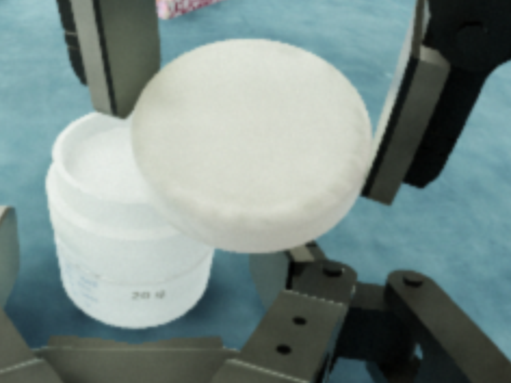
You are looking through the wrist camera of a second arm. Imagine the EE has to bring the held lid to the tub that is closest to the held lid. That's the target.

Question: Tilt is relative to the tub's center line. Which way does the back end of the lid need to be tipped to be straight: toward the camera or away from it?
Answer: The back end needs to be tipped away from the camera.
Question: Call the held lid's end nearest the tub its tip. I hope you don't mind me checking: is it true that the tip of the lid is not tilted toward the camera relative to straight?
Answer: Yes
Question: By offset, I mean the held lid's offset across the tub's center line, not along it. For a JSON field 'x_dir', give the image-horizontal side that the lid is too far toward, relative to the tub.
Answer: right
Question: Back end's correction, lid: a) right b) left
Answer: a
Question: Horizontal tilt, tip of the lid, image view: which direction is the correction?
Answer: Left
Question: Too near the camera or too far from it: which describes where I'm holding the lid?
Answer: Too near the camera.
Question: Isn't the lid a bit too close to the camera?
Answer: Yes
